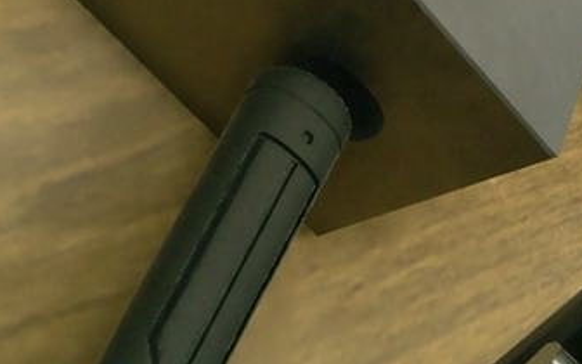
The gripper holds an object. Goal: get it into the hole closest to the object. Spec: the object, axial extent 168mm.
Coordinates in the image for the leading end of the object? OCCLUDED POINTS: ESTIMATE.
(307, 96)
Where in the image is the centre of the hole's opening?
(333, 100)
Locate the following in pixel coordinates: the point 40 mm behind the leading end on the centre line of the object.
(199, 292)
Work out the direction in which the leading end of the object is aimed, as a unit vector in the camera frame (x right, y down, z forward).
[0.40, -0.76, 0.52]
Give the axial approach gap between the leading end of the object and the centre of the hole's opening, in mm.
2.0 mm
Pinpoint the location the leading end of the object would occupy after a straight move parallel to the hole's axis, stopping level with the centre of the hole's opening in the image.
(312, 88)
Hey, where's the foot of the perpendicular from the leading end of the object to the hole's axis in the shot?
(329, 108)
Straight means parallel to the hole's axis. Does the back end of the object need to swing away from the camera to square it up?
No
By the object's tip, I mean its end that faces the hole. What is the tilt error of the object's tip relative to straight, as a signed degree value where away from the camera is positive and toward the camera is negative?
-7.1°
